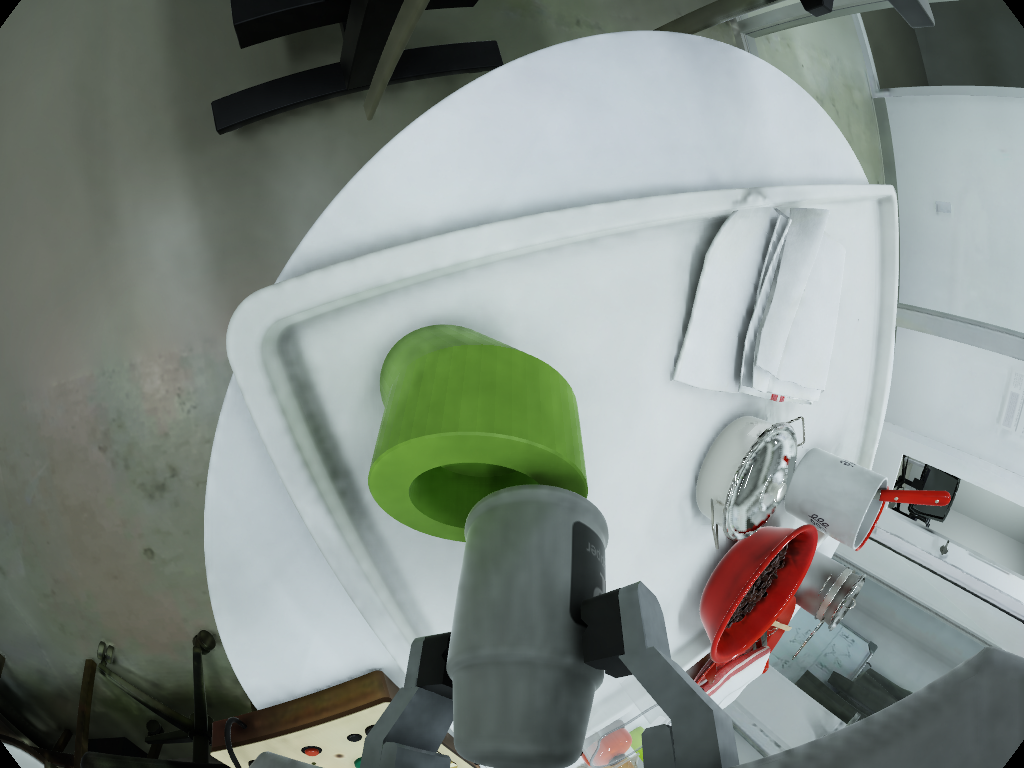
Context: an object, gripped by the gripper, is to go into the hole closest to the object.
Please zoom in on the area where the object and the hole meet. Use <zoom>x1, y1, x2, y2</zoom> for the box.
<zoom>310, 288, 790, 768</zoom>
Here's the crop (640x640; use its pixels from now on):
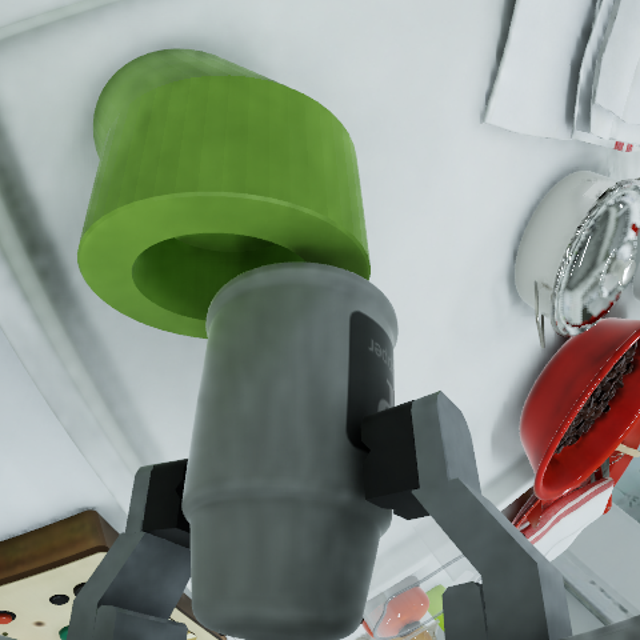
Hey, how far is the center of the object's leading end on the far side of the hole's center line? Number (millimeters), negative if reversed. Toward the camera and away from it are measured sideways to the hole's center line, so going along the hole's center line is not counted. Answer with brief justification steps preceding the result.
Leading end at (302, 328), hole at (222, 283)
Gap along the axis ≈ 13.1 mm
Pushed straight in, it lands at (300, 282)
Its miss has a component of 2.6 px toward the camera
Scale that way ≈ 1.9 px/mm
Offset = 2.6 / 1.9 = 1.4 mm
Answer: -1.4
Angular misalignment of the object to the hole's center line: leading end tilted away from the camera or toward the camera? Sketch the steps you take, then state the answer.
If it were straight, the object would be seen about 66° from end-on
It's seen about 50° from end-on
Its rear end leans 66 - 50 = 16° toward the camera, so its leading end points away from the camera
Answer: away
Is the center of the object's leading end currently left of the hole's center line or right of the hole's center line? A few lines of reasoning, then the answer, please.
Leading end at (302, 328), hole at (222, 283)
Gap along the axis ≈ 13.1 mm
Pushed straight in, it lands at (300, 282)
Its miss has a component of 77.8 px right
Scale that way ≈ 3.96 px/mm
Offset = 77.8 / 3.96 = 19.6 mm
Answer: right
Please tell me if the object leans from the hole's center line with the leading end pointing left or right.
right
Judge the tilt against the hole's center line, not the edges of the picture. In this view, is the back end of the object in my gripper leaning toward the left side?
Yes
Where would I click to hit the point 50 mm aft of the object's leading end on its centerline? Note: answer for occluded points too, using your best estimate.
(285, 523)
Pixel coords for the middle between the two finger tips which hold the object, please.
(290, 443)
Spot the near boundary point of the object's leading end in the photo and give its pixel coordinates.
(310, 260)
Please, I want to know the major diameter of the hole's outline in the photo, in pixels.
183 px
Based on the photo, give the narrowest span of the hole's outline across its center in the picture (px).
88 px
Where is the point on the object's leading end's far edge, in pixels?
(294, 382)
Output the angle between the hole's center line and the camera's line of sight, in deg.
61°
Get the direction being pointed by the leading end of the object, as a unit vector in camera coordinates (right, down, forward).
[0.10, -0.49, 0.87]
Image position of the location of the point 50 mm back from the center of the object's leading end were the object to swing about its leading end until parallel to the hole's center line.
(307, 537)
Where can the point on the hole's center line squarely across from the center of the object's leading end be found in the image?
(220, 330)
